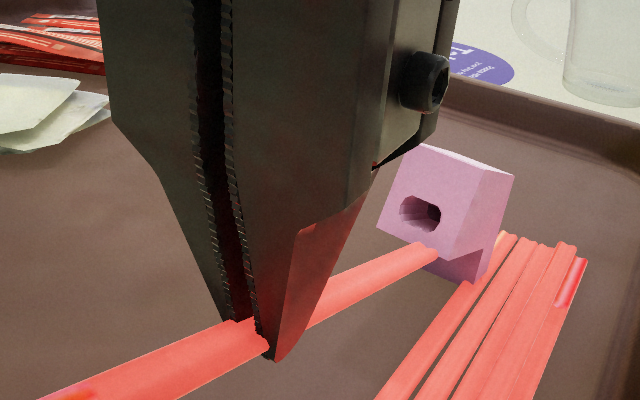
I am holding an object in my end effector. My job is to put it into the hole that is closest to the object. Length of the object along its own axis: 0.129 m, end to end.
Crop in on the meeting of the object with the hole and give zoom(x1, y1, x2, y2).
zoom(370, 180, 530, 340)
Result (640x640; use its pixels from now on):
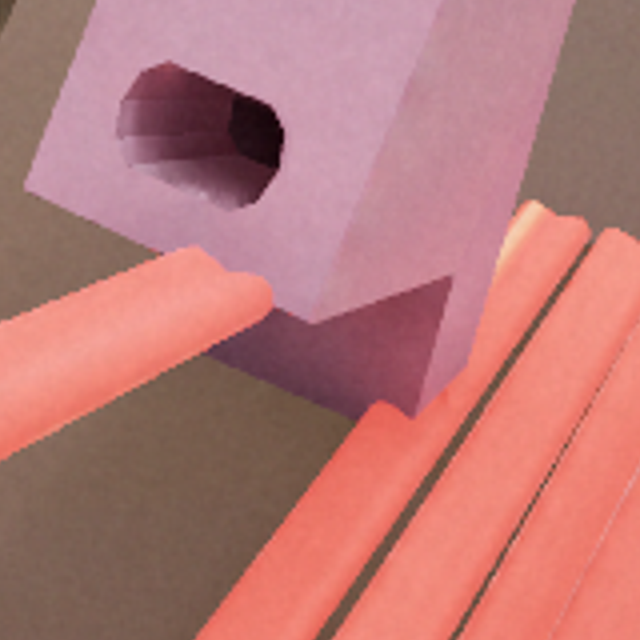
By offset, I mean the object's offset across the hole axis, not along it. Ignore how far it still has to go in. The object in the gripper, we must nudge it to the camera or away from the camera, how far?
Away from the camera, 1 mm.
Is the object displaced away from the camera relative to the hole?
No
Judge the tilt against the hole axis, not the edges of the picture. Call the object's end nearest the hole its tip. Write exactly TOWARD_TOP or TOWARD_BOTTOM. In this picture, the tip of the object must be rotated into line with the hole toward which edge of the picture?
TOWARD_BOTTOM
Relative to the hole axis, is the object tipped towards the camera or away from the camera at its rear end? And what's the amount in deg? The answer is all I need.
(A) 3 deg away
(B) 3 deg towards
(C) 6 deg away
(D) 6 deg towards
A
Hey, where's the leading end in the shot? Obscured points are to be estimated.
[221, 283]
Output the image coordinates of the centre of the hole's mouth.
[198, 135]
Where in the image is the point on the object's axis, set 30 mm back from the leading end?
[20, 378]
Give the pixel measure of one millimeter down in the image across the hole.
16.4
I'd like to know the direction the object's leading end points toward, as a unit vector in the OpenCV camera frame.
[0.47, -0.08, 0.88]
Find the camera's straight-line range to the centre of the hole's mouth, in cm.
14.9 cm
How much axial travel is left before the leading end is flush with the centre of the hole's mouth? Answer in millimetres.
5 mm
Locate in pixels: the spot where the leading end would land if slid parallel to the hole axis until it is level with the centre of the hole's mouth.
[245, 276]
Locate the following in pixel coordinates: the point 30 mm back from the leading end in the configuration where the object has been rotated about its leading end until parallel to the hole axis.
[38, 331]
